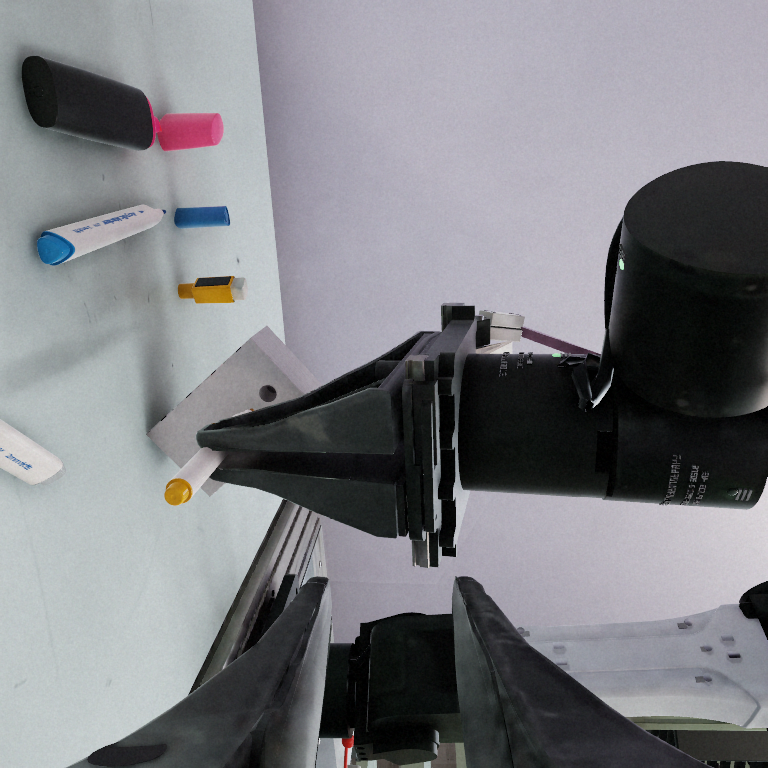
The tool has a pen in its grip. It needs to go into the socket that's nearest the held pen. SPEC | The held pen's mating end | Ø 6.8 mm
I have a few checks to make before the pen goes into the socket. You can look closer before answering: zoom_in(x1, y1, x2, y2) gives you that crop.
zoom_in(210, 350, 310, 450)
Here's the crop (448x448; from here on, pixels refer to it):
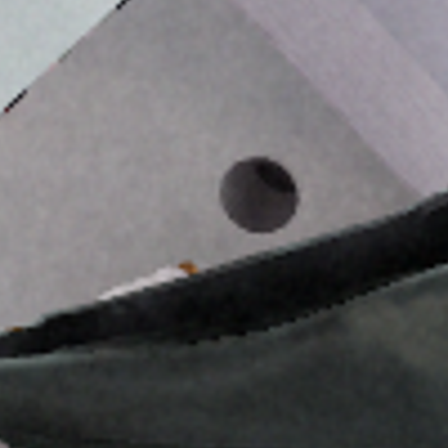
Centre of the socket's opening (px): (259, 195)
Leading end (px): (188, 269)
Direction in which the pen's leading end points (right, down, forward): [0.08, -0.28, 0.96]
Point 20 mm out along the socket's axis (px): (211, 252)
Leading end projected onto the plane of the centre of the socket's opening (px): (237, 212)

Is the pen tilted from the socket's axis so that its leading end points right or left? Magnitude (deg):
Can't tell exactly from this view: probably between 16° left and 29° right. A closer look or another angle would help.

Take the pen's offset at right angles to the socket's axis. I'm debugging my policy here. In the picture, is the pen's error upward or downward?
Downward

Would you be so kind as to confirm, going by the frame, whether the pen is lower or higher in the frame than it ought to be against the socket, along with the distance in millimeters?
Lower, 2.1 mm

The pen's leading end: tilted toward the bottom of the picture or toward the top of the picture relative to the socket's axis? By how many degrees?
Can't tell exactly from this view: somewhere between 34° up and 11° down. I'd look again from closer, or from another side.
